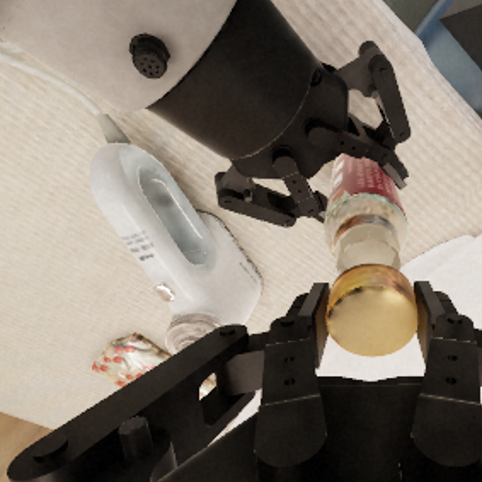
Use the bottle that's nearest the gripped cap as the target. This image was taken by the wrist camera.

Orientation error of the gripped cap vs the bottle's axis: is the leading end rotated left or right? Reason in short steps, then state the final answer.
Leading end at (371, 298)
10 mm back along its center line: (371, 312)
If it were straight, that would be at (373, 312)
The difference has a component of 1.3 px left
At about 2.21 px/mm, that's 1.3 / 2.21 = 0.6 mm
Its tail end leans asin(0.6 / 10) = 3° that way, so its leading end points right
So: Right

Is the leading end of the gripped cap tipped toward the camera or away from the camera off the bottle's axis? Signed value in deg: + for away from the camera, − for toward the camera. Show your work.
Leading end at (371, 298)
10 mm back along its center line: (371, 312)
If it were straight, that would be at (373, 312)
The difference has a component of 0.6 px toward the camera
At about 1.68 px/mm, that's 0.6 / 1.68 = 0.4 mm
Its tail end leans asin(0.4 / 10) = 2° that way, so its leading end points away from the camera
So: +2

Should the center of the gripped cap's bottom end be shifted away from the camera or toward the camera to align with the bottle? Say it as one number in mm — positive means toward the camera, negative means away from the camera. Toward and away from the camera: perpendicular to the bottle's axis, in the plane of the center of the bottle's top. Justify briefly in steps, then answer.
Leading end at (371, 298), bottle at (368, 266)
Gap along the axis ≈ 23.4 mm
Pushed straight on, it lands at (369, 271)
Its miss has a component of 5.1 px away from the camera
Scale that way ≈ 1.55 px/mm
Offset = 5.1 / 1.55 = 3.3 mm
So: +3.3

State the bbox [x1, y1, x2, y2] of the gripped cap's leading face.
[329, 262, 414, 331]
